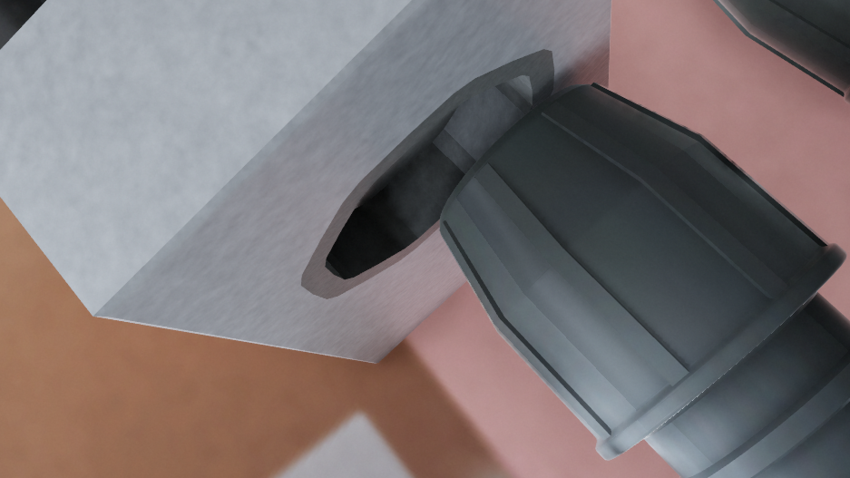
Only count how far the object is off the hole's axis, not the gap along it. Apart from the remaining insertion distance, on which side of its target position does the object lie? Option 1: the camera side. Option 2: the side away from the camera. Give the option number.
2
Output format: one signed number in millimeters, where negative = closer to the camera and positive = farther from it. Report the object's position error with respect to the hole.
18.4
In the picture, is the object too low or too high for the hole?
It's too high in the picture.
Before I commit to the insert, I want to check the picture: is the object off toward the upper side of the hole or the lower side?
It's off toward the upper side in the picture.
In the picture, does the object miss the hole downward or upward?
It misses upward in the picture.
